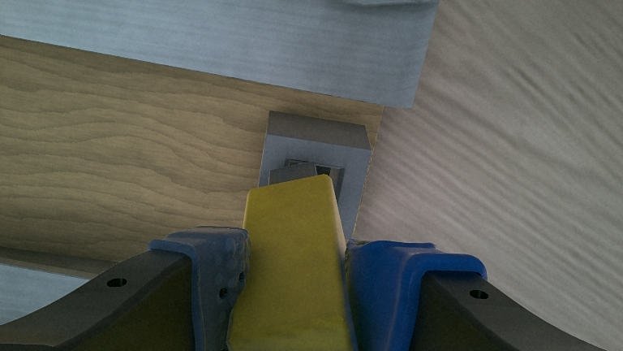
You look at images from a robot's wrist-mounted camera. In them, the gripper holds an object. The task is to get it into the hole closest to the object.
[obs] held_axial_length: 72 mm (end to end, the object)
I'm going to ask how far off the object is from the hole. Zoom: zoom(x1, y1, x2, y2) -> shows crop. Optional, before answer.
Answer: zoom(190, 100, 370, 280)
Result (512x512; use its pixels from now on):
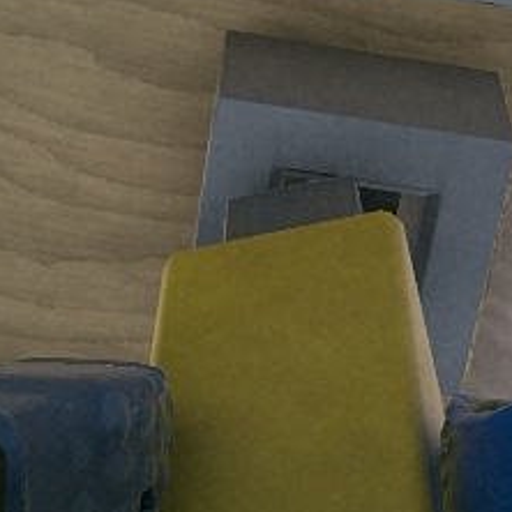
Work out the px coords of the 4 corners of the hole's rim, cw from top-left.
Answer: (276, 171), (436, 195), (406, 334), (252, 312)
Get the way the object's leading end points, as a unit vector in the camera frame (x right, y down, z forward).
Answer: [-0.03, -0.43, 0.90]
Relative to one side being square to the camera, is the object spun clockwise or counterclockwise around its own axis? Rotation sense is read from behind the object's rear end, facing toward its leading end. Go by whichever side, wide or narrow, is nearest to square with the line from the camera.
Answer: counterclockwise
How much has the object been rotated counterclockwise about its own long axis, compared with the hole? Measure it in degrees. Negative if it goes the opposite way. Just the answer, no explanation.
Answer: 21.8
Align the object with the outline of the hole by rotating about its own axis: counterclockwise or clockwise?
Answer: clockwise
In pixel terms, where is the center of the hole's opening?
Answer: (343, 254)
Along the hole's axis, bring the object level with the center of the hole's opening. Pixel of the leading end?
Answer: (304, 228)
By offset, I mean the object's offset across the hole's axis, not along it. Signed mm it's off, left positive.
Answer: 4 mm
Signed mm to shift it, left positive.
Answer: -4 mm
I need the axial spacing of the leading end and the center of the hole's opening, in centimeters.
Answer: 0.1
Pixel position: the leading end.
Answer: (304, 231)
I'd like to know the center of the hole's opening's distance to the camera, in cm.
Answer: 16.8 cm
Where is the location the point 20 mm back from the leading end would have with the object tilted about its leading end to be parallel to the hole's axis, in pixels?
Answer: (303, 336)
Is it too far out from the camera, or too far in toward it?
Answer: Too far in toward the camera, 3 mm.
